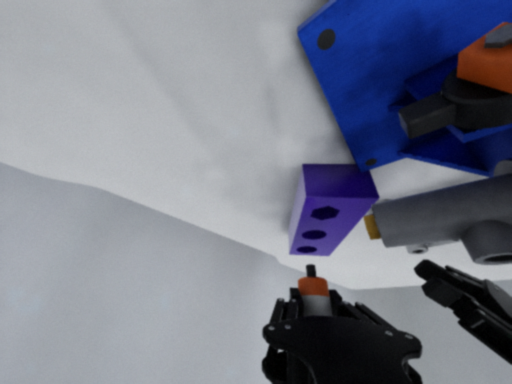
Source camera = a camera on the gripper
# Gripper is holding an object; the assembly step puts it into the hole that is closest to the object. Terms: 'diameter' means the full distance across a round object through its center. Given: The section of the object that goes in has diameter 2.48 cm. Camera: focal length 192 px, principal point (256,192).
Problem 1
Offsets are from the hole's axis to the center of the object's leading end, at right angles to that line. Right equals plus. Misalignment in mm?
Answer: -6.9 mm
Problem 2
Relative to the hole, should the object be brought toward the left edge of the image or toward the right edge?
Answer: It should be brought toward the right edge.
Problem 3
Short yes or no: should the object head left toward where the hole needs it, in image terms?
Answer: No
